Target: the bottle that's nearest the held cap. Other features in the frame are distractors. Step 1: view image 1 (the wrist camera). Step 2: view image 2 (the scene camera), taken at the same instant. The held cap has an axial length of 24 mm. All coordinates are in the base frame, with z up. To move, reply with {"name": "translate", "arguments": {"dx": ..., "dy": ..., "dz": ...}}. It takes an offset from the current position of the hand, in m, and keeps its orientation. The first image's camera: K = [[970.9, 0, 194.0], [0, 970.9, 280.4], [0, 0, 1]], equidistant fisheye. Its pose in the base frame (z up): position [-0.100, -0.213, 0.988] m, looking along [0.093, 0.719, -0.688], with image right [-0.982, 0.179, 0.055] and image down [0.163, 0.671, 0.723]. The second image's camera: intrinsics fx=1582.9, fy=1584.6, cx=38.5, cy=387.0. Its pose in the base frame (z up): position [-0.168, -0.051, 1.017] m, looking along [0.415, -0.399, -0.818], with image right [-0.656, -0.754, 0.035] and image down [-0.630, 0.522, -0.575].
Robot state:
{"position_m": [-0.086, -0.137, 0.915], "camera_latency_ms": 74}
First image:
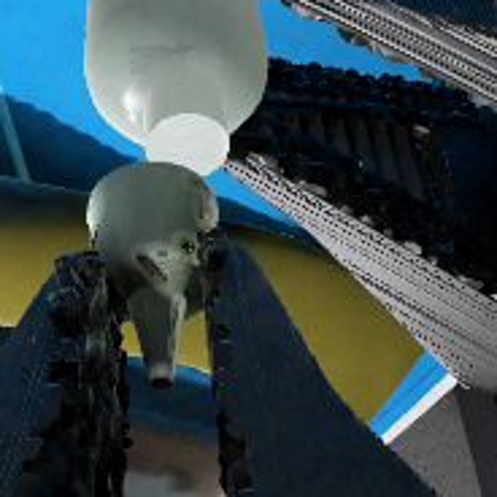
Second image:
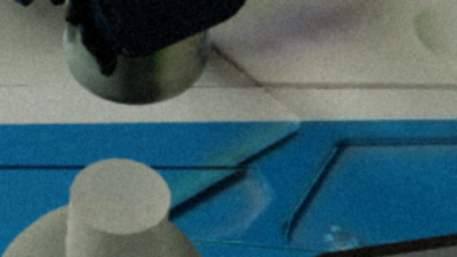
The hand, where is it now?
[-0.086, -0.137, 0.915]

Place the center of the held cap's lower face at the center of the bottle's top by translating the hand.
{"name": "translate", "arguments": {"dx": -0.004, "dy": 0.004, "dz": -0.015}}

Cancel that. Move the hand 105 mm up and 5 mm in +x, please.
{"name": "translate", "arguments": {"dx": 0.005, "dy": 0.000, "dz": 0.105}}
